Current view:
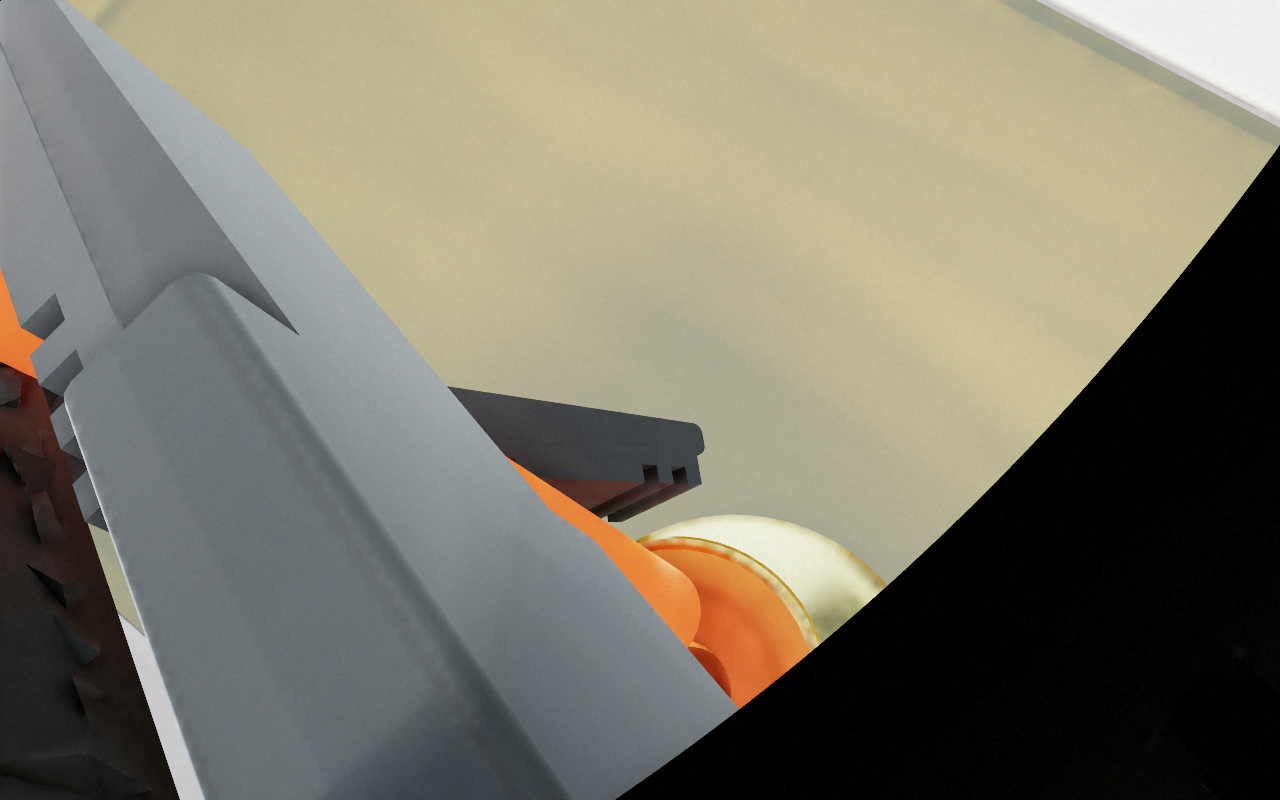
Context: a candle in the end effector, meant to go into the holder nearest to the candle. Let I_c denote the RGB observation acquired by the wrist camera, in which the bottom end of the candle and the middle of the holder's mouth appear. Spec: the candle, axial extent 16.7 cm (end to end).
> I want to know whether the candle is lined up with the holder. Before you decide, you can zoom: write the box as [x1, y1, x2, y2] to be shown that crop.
[360, 170, 990, 800]
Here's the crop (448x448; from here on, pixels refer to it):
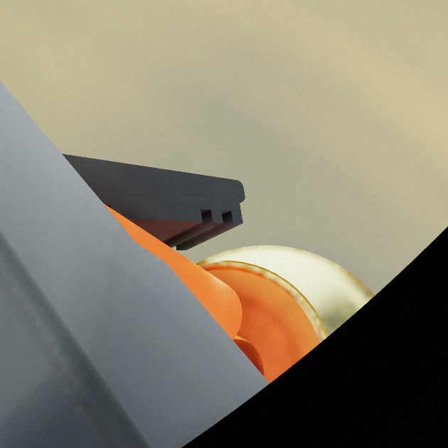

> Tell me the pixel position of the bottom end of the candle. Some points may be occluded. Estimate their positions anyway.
(210, 318)

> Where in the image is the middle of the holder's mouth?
(221, 370)

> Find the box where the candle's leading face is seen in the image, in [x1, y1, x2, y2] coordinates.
[178, 282, 244, 355]

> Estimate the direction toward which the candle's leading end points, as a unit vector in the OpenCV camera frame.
[0.43, 0.38, 0.82]

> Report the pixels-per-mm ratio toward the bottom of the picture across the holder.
6.5

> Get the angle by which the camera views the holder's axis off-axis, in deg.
9

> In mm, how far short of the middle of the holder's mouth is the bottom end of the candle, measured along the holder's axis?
Unclear from nearly end-on: probably 0 to 10 mm. A side view would settle it.

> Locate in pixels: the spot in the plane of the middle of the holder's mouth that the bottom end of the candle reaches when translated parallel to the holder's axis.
(212, 319)

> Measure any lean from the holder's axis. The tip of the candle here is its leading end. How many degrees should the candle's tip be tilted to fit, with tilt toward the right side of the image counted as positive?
-16°

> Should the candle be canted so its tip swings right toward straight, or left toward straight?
Left

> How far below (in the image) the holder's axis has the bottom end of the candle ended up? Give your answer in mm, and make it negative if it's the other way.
-7.9

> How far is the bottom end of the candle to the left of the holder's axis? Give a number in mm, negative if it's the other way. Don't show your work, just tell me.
1.3

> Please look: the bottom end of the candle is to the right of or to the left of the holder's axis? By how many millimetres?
1.3 mm left

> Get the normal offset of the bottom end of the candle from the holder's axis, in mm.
8.0
